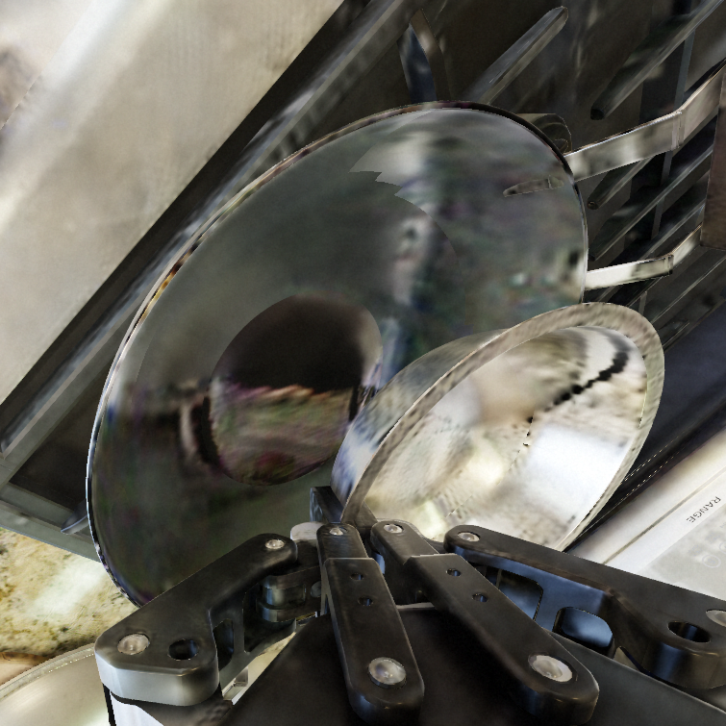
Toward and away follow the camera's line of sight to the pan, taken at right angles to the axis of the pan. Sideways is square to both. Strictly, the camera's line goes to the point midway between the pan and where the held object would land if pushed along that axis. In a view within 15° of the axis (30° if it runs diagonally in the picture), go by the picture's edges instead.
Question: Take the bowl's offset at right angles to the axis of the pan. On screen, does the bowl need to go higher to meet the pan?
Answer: No

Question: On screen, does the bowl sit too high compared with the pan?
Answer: Yes

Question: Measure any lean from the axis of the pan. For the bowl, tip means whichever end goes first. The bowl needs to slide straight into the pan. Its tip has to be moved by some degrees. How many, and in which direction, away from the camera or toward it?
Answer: 9 degrees, toward the camera.

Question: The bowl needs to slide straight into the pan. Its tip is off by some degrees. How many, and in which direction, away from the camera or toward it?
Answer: 9 degrees, away from the camera.
